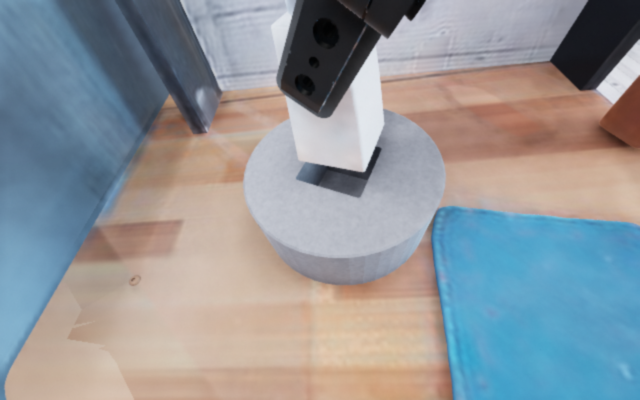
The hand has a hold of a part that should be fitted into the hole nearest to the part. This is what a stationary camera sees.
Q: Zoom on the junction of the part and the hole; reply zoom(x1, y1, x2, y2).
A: zoom(230, 60, 420, 250)
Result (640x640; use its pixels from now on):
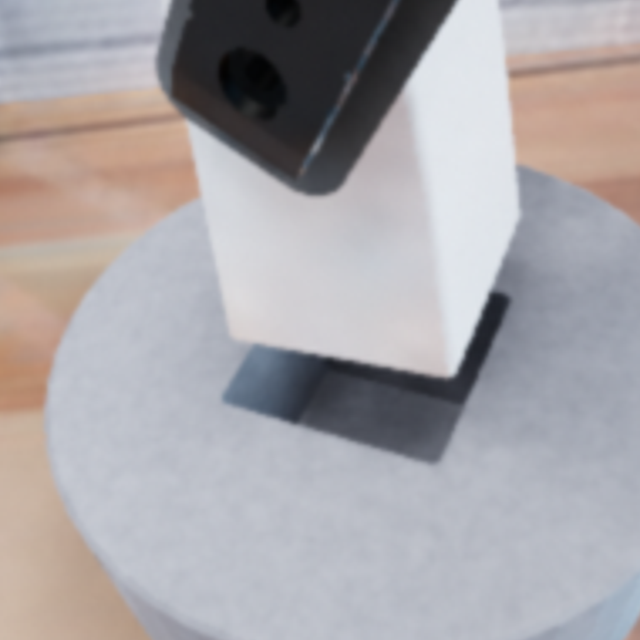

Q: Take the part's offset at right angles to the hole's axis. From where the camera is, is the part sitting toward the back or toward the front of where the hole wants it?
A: back

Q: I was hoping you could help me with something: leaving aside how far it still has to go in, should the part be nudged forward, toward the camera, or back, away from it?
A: forward

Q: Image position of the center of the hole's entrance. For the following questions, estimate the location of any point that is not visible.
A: (368, 347)

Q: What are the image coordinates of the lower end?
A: (377, 278)

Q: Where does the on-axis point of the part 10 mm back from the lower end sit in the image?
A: (369, 223)

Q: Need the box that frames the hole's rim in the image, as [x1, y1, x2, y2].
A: [217, 251, 513, 466]

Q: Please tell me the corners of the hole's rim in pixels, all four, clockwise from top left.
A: (311, 251), (513, 295), (439, 466), (217, 401)

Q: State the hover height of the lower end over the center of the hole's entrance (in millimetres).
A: 10

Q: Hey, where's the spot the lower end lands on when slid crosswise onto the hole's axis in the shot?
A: (365, 302)

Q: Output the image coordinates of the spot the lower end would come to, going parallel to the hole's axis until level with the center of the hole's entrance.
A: (379, 323)

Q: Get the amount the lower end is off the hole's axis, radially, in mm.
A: 5
